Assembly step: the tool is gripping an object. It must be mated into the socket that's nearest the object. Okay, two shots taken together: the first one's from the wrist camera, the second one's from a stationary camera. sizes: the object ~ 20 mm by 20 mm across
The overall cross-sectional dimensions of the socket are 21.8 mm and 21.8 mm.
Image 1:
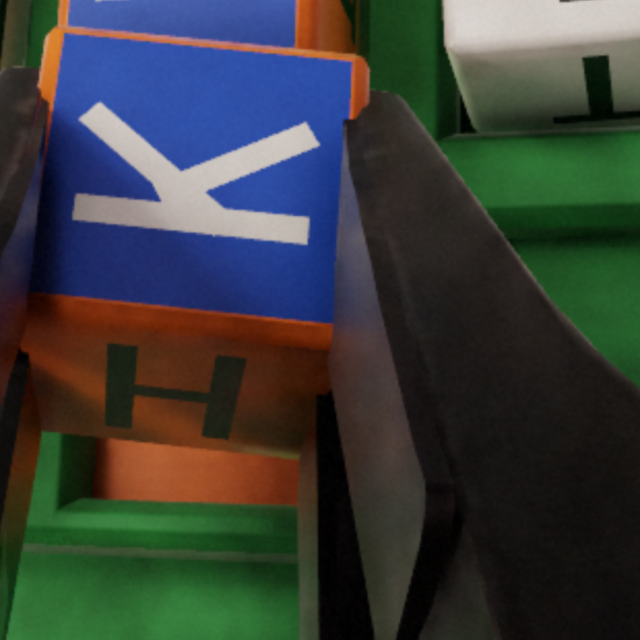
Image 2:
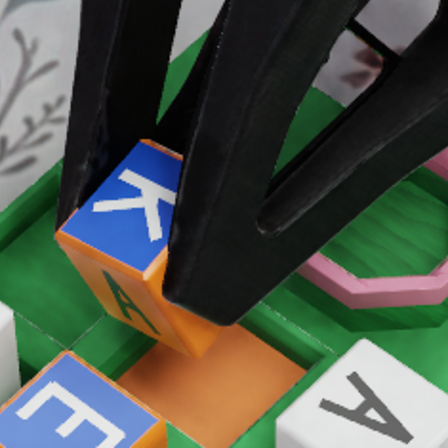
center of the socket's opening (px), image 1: (210, 361)
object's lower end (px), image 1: (177, 313)
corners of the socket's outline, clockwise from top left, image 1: (79, 221), (362, 213), (356, 516), (60, 507)
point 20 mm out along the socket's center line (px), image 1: (135, 305)
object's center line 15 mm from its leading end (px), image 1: (190, 211)
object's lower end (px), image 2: (196, 288)
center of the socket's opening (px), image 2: (209, 363)
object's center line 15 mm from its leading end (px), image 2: (154, 226)
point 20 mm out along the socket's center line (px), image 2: (207, 281)
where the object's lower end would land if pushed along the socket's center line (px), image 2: (198, 356)
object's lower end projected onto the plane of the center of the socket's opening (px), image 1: (235, 359)
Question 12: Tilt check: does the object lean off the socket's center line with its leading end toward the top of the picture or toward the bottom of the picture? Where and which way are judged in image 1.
down
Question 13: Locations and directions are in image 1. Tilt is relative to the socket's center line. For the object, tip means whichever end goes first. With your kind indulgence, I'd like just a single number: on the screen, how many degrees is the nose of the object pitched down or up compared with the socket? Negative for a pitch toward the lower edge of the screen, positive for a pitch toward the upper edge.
-11.2°
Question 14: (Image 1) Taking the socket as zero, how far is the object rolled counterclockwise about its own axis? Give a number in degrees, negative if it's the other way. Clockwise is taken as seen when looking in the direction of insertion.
-1.0
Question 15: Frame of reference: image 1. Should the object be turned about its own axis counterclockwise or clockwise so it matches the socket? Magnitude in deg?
counterclockwise, 1.0°
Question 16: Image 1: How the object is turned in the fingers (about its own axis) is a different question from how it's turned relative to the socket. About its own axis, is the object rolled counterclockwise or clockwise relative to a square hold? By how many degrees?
clockwise, 1.1°
